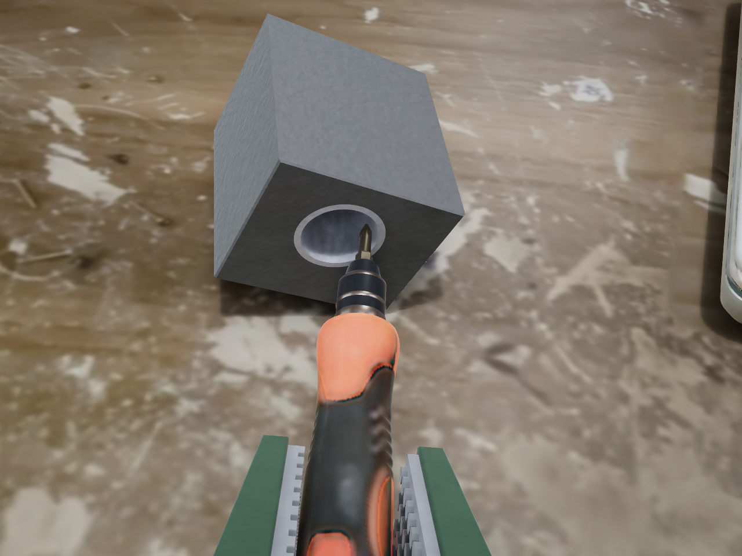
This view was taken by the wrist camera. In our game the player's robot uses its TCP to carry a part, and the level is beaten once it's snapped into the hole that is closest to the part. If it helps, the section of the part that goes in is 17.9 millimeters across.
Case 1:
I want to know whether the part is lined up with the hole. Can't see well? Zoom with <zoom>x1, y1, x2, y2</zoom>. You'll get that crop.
<zoom>160, 150, 520, 510</zoom>
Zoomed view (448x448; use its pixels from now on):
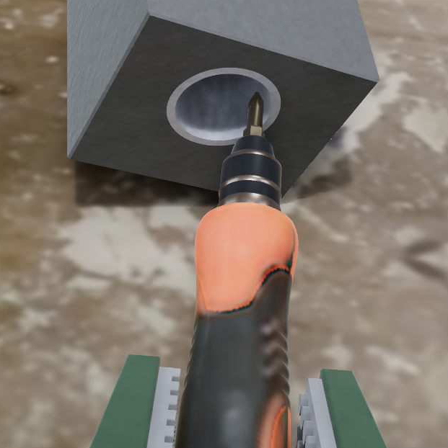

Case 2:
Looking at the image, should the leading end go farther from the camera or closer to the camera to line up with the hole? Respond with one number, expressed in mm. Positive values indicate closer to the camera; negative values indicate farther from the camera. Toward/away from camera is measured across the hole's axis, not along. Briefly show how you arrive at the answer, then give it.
Leading end at [256, 92], hole at [224, 108]
Gap along the axis ≈ 0.4 mm
Pushed straight in, it lands at [256, 91]
Its miss has a component of 11.8 px closer to the camera
Scale that way ≈ 3.45 px/mm
Offset = 11.8 / 3.45 = 3.4 mm
=> -3.4

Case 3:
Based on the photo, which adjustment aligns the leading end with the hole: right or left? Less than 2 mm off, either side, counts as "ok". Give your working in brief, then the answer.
Leading end at [256, 92], hole at [224, 108]
Gap along the axis ≈ 0.4 mm
Pushed straight in, it lands at [256, 91]
Its miss has a component of 34.9 px right
Scale that way ≈ 5.09 px/mm
Offset = 34.9 / 5.09 = 6.9 mm
=> Left

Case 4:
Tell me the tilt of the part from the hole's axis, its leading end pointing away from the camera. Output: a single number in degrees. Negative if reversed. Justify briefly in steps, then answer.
If it were straight, the part would be seen about 47° from end-on
It's seen about 49° from end-on
Its rear end leans 49 - 47 = 2° farther from the camera, so its leading end points closer to the camera
=> -2
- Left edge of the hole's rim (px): [175, 115]
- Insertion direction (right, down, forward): [-0.13, -0.77, 0.63]
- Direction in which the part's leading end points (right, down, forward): [0.05, -0.80, 0.60]
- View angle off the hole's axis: 48°
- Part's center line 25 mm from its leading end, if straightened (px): [274, 194]
